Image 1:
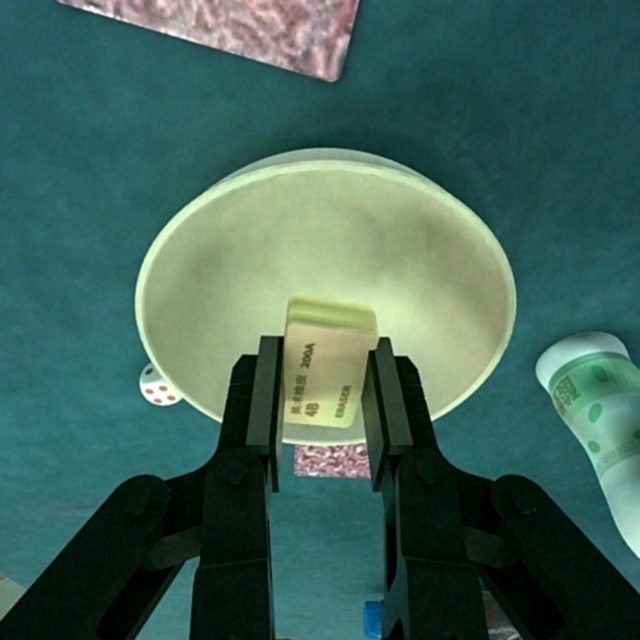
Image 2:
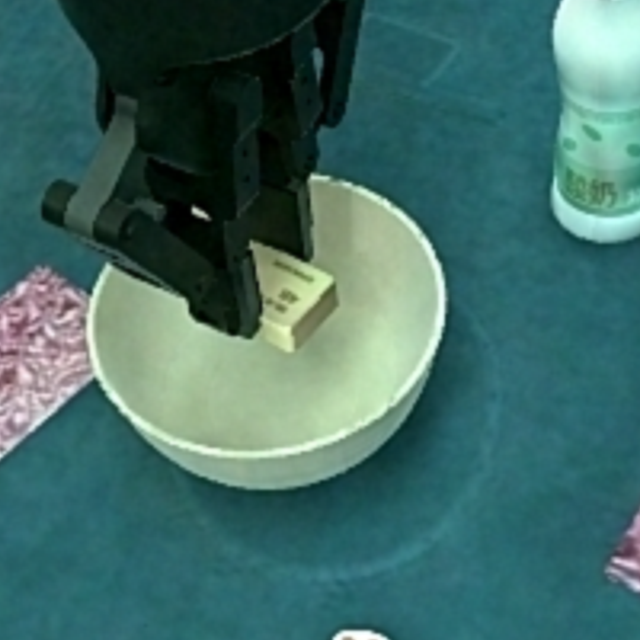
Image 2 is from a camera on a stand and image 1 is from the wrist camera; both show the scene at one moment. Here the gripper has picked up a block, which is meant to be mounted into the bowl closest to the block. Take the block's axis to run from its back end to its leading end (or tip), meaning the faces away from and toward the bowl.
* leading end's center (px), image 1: (322, 351)
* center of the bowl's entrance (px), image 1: (325, 343)
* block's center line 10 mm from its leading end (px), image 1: (322, 375)
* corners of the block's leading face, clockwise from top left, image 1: (289, 292), (377, 302), (349, 399), (276, 392)
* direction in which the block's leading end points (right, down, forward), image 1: [-0.01, -0.64, 0.77]
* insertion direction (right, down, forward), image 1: [0.00, -0.66, 0.75]
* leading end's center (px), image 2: (264, 302)
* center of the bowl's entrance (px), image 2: (263, 303)
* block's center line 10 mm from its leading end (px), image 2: (260, 282)
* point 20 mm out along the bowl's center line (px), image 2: (254, 264)
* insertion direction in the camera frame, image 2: [0.15, 0.63, 0.76]
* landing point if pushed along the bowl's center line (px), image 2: (265, 307)
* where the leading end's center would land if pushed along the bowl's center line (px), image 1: (322, 346)
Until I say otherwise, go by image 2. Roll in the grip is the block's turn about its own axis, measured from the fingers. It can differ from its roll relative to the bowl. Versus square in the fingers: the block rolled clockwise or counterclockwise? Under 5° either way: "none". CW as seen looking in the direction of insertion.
clockwise
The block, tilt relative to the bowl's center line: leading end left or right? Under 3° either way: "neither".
neither
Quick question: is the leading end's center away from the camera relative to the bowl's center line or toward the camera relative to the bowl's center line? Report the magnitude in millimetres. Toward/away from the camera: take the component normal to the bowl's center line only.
toward, 1.5 mm
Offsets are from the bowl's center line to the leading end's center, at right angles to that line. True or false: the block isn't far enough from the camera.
True
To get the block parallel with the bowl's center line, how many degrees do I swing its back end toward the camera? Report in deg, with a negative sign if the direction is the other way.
1
